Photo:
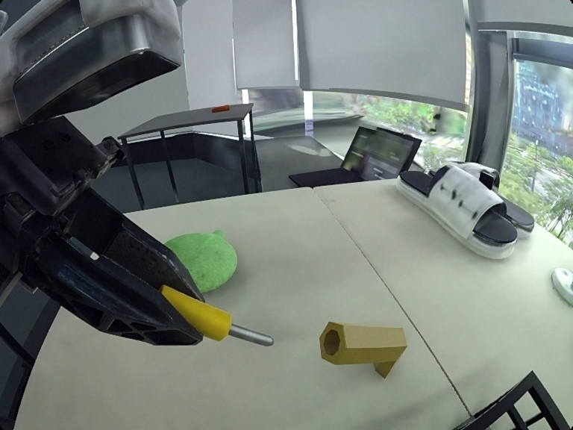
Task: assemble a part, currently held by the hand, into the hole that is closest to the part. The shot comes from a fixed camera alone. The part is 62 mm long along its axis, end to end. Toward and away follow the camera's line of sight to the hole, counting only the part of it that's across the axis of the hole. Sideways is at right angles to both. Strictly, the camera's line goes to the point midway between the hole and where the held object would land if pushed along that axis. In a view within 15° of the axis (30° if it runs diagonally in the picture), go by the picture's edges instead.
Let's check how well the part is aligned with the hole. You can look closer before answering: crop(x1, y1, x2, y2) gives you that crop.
crop(130, 190, 370, 430)
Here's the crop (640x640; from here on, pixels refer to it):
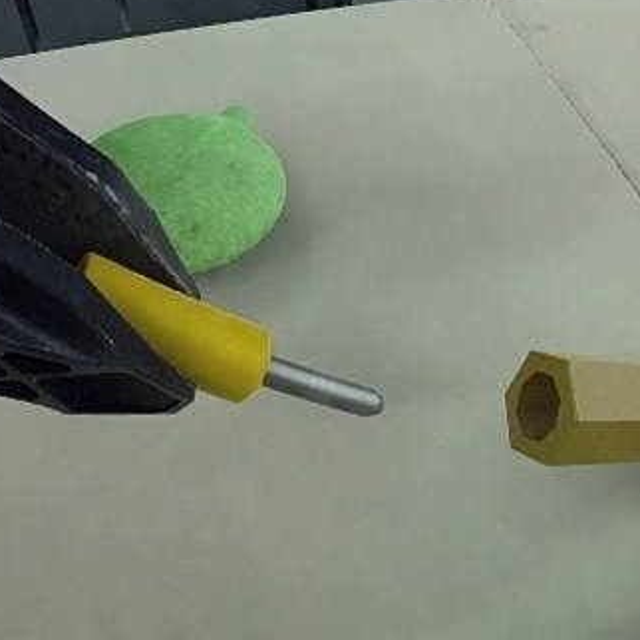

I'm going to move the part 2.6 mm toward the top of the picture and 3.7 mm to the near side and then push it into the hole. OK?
Not yet. Swing the part's tail end 8 deg toward the bottom of the picture and 11 deg to the far side, pivoting on its leading end. Then make that move, and push it straight in.

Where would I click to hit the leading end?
(379,406)

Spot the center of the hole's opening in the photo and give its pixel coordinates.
(537,406)

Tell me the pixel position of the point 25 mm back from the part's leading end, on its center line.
(267,370)

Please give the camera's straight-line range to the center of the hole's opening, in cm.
14.7 cm

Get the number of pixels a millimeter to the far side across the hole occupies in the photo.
2.8

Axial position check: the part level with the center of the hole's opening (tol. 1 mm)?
no

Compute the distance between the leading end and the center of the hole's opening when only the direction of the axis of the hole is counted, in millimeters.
34.9

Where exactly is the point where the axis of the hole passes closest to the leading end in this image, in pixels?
(388,394)

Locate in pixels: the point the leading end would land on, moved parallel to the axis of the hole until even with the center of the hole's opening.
(526,417)
